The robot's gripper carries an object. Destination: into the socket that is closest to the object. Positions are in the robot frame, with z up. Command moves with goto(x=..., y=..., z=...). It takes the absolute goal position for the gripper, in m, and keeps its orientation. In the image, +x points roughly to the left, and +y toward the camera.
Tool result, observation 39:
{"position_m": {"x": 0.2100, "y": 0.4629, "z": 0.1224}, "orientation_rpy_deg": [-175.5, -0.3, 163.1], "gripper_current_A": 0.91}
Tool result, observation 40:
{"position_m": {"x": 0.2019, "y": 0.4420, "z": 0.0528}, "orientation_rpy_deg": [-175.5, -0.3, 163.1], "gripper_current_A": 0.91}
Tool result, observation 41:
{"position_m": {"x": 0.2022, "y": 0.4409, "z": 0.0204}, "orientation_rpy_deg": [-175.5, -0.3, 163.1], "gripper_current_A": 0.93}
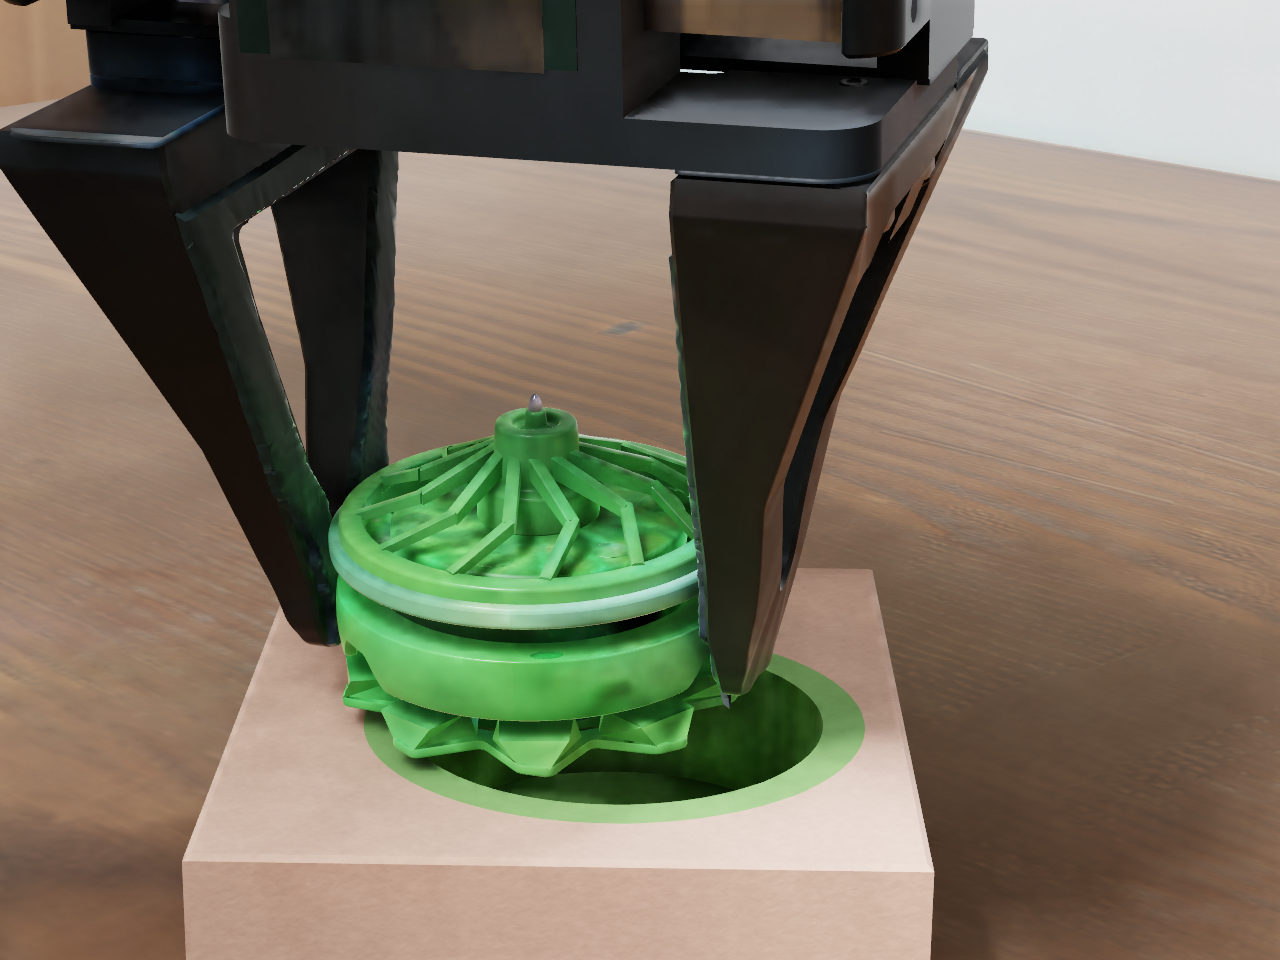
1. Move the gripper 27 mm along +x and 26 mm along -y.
goto(x=0.2292, y=0.4149, z=0.0204)
